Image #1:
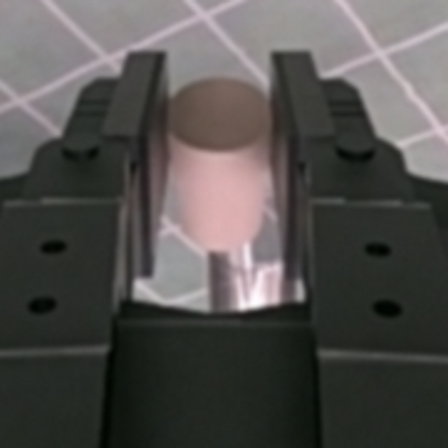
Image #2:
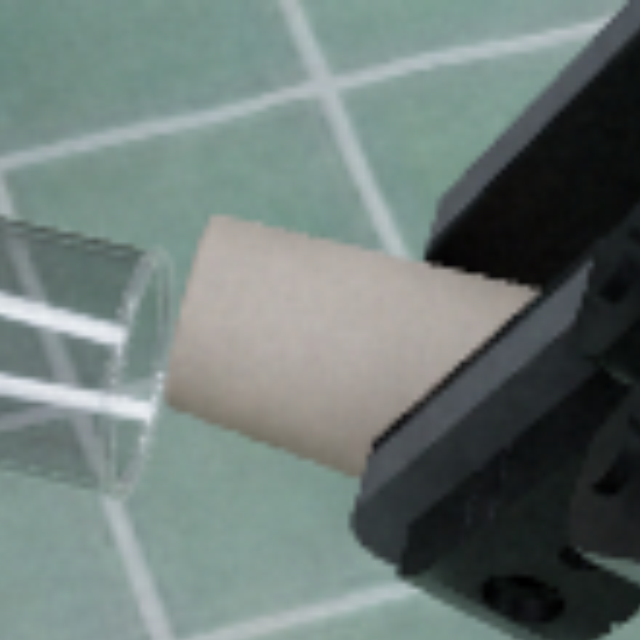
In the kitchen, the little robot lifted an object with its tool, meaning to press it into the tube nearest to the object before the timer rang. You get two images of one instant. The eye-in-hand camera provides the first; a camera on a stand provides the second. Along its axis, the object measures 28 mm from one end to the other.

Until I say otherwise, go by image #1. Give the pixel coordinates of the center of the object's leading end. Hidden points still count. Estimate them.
(220, 220)
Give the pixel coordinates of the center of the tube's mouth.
(255, 221)
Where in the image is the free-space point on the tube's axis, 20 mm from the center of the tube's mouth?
(257, 158)
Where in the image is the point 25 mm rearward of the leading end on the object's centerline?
(219, 123)
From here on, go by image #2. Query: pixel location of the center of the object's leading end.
(187, 310)
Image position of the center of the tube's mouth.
(145, 378)
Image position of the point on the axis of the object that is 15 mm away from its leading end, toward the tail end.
(367, 365)
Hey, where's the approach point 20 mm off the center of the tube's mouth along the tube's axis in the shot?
(390, 433)
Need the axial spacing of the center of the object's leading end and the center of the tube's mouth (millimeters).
1.7 mm
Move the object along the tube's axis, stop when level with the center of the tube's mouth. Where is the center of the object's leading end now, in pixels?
(166, 305)
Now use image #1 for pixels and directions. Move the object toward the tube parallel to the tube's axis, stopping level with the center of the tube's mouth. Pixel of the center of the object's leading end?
(220, 225)
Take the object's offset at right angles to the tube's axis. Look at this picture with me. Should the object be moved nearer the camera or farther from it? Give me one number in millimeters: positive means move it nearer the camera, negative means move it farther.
-0.9 mm
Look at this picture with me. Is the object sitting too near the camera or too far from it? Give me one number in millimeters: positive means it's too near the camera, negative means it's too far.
+0.9 mm
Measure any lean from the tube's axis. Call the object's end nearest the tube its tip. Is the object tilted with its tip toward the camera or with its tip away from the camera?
It's tilted 7° with its tip toward the camera.
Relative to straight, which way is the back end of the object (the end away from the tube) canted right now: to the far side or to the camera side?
Far side
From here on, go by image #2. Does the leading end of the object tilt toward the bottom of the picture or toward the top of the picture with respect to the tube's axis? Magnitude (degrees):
up, 4°
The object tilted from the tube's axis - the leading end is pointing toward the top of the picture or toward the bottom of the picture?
up
